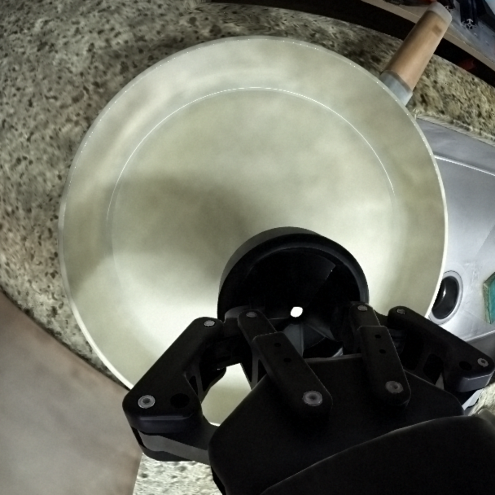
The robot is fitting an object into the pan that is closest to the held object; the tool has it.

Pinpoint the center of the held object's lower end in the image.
(287, 294)
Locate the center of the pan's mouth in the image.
(287, 250)
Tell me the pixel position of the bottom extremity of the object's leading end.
(283, 353)
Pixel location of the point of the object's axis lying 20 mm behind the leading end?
(293, 306)
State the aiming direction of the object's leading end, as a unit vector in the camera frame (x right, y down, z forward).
[-0.05, -0.28, 0.96]
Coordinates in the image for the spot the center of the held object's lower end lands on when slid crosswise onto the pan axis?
(290, 251)
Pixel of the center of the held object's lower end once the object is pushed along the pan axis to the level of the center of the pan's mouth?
(284, 292)
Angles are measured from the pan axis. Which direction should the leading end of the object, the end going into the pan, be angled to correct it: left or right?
left
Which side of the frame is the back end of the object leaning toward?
Left
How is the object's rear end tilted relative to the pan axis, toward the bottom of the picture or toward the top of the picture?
down
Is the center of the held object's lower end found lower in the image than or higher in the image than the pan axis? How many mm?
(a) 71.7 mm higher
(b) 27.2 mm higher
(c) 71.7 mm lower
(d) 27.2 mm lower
d
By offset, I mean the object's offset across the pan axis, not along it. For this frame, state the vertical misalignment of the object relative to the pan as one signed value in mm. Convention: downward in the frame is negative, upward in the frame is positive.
-27.2 mm
